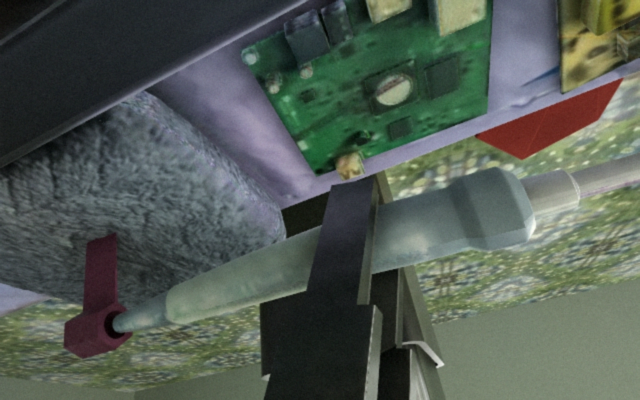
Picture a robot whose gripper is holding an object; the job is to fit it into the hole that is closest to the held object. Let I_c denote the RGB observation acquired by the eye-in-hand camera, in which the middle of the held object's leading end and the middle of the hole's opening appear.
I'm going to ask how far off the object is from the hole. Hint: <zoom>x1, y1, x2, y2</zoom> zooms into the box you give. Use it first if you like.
<zoom>70, 260, 200, 390</zoom>
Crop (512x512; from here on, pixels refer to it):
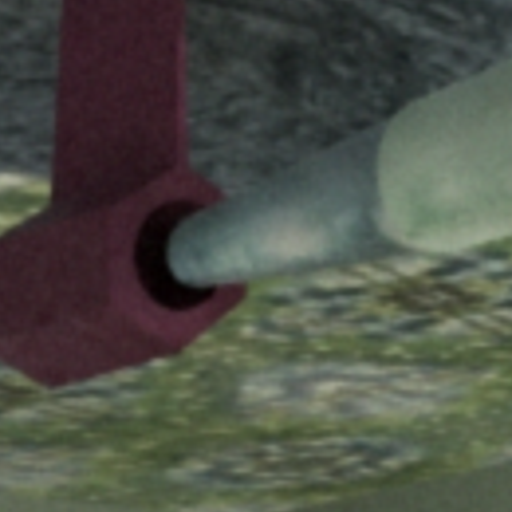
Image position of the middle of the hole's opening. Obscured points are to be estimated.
(182, 253)
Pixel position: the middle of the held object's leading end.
(197, 251)
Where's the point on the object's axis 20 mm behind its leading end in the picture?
(330, 210)
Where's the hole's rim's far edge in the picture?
(225, 240)
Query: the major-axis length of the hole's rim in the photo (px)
112
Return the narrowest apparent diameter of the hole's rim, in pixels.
92
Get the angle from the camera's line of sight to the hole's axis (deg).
43
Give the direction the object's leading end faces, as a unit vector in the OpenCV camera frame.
[-0.90, 0.33, 0.30]
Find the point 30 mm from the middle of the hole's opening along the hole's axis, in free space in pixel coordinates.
(396, 188)
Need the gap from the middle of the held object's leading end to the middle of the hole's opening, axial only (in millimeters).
2
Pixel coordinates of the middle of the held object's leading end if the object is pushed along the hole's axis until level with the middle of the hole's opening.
(182, 255)
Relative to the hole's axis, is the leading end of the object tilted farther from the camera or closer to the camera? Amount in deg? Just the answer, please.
4° farther
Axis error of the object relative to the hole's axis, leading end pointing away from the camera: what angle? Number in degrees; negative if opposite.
4
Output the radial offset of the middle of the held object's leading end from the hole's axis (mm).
0
